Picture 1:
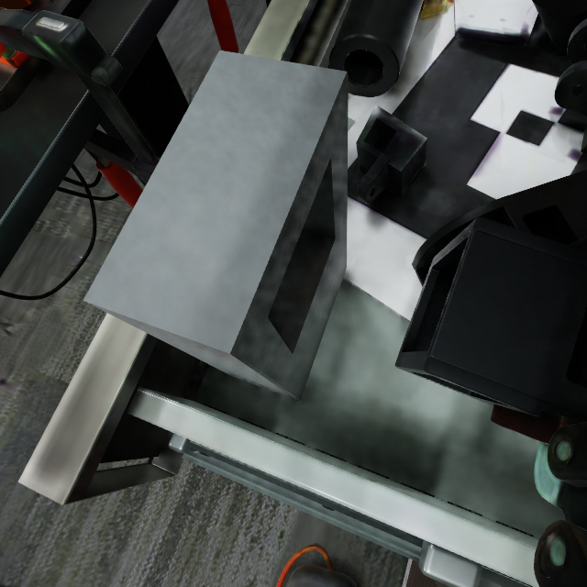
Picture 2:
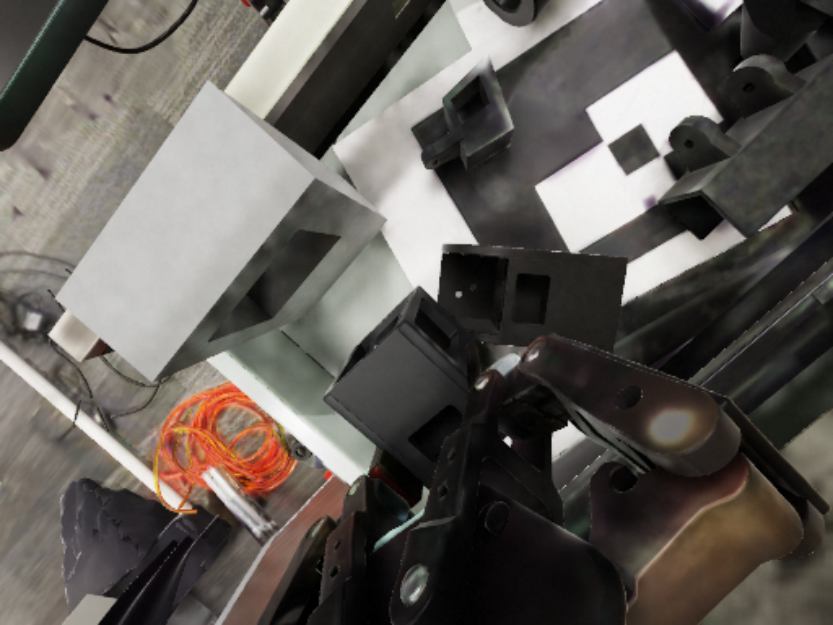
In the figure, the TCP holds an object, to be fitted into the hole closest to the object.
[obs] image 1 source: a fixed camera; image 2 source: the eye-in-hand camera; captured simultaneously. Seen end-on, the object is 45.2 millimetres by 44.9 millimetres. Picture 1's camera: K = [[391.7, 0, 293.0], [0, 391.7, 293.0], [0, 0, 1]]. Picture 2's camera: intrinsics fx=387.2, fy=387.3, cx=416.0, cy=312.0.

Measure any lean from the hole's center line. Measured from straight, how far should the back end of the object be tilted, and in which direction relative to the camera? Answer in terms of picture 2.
7°, toward the camera

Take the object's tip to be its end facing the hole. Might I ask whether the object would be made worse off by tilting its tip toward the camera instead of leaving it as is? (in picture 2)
Yes

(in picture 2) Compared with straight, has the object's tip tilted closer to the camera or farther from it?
Closer to the camera.

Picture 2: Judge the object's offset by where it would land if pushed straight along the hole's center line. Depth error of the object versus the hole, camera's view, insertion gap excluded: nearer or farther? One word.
farther

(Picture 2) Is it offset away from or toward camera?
Away

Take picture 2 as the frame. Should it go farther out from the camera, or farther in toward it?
Farther in toward the camera, 9 mm.

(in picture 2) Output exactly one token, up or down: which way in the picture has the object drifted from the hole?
up
